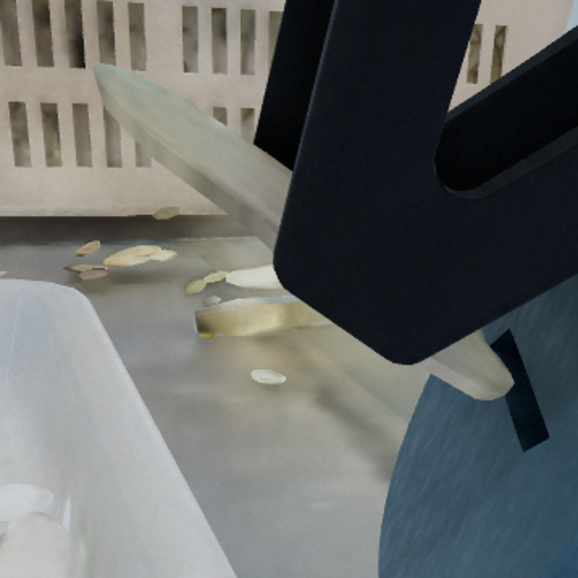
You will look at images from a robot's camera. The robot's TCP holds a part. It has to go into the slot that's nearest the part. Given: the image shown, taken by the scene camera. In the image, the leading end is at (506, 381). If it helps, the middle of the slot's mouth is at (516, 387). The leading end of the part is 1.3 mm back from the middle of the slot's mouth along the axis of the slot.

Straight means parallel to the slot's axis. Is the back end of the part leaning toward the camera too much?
Yes
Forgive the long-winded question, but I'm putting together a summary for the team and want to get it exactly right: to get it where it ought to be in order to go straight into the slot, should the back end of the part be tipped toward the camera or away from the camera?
Away
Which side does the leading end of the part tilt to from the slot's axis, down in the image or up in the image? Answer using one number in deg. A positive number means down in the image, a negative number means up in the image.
8
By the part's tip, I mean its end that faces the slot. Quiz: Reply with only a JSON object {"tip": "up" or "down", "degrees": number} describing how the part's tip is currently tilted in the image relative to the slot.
{"tip": "down", "degrees": 8}
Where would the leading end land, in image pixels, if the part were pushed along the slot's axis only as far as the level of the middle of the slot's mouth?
(516, 387)
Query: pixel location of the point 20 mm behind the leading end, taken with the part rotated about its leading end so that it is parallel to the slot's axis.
(336, 292)
